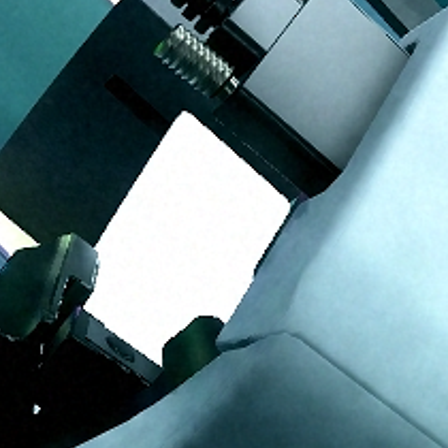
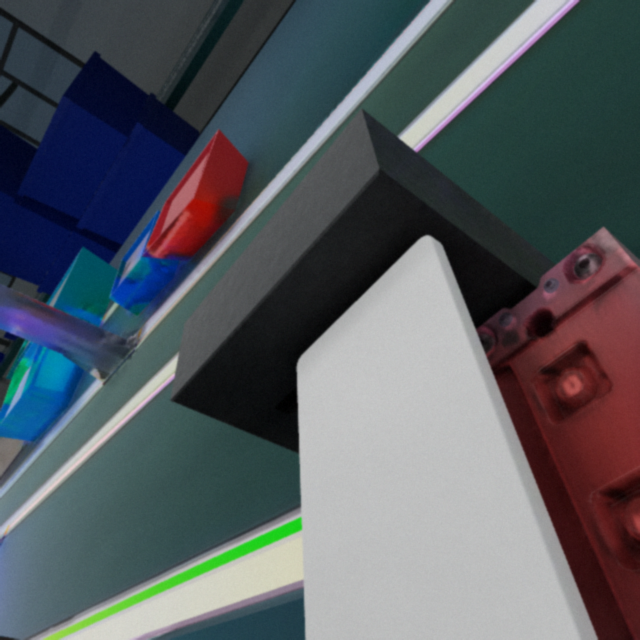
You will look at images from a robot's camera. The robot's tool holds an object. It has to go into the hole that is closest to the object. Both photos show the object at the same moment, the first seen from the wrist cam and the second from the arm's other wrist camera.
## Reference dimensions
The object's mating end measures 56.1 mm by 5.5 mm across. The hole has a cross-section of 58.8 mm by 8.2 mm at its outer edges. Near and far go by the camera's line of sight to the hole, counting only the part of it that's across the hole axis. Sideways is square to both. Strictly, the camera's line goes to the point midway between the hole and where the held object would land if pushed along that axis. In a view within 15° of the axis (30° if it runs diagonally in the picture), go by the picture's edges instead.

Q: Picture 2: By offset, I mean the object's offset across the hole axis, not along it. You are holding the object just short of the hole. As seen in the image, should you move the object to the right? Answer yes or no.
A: No

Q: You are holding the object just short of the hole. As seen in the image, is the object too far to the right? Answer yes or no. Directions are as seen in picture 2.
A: Yes

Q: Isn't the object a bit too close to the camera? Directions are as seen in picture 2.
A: Yes
